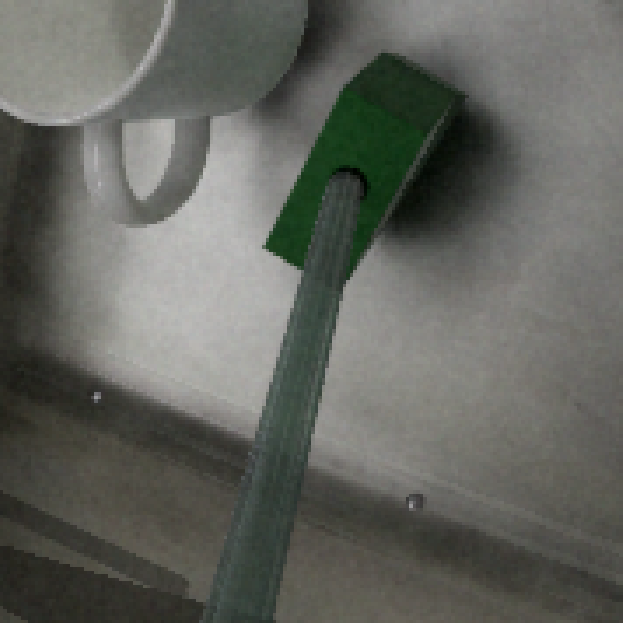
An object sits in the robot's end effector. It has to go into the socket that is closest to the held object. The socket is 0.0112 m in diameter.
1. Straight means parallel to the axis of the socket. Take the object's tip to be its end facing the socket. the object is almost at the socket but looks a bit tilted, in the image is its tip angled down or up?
its tip is angled up.
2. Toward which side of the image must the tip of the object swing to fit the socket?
Right
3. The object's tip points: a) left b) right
a
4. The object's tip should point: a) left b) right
b
